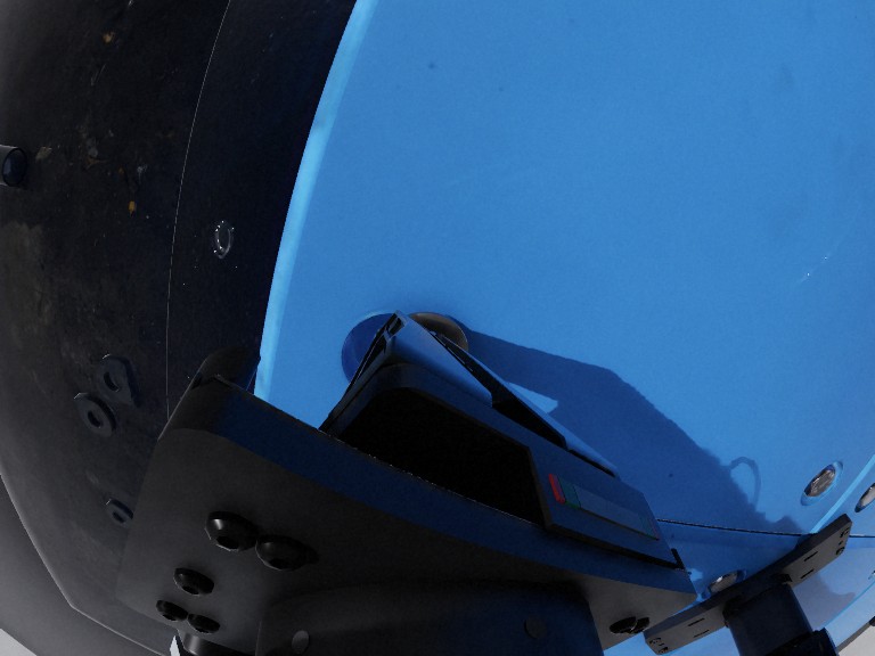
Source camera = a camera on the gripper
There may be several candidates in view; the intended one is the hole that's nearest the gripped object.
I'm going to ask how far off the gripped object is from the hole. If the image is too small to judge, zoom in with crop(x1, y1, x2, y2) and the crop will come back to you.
crop(310, 210, 570, 470)
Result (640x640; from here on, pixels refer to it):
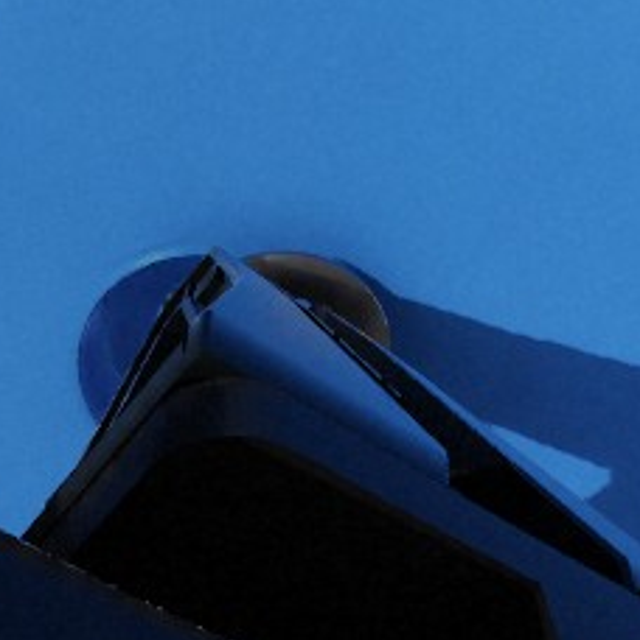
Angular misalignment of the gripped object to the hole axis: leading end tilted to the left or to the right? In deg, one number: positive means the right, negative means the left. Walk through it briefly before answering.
Leading end at (284, 347)
10 mm back along its center line: (283, 379)
If it were straight, that would be at (279, 382)
The difference has a component of 3.2 px to the right
At about 7.46 px/mm, that's 3.2 / 7.46 = 0.4 mm
Its tail end leans asin(0.4 / 10) = 2° that way, so its leading end points to the left
=> -2
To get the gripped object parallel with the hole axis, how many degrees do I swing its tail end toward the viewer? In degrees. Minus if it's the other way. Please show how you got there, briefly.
Leading end at (284, 347)
10 mm back along its center line: (283, 379)
If it were straight, that would be at (279, 382)
The difference has a component of 3.1 px toward the viewer
At about 6.43 px/mm, that's 3.1 / 6.43 = 0.5 mm
Its tail end leans asin(0.5 / 10) = 3° that way, so its leading end points away from the viewer
=> -3
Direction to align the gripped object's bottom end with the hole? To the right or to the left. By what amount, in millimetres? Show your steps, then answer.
Leading end at (284, 347), hole at (208, 379)
Gap along the axis ≈ 3.7 mm
Pushed straight in, it lands at (286, 335)
Its miss has a component of 67.4 px to the right
Scale that way ≈ 6.77 px/mm
Offset = 67.4 / 6.77 = 10.0 mm
=> 10.0 mm left
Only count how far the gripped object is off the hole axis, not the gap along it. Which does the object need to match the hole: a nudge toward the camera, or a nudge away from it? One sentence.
It needs a nudge away from the camera.
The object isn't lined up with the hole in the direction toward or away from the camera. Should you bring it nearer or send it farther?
Farther
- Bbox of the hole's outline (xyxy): [78, 257, 341, 486]
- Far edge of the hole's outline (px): (189, 484)
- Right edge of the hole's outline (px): (339, 405)
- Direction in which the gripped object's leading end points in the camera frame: [-0.01, -0.38, 0.92]
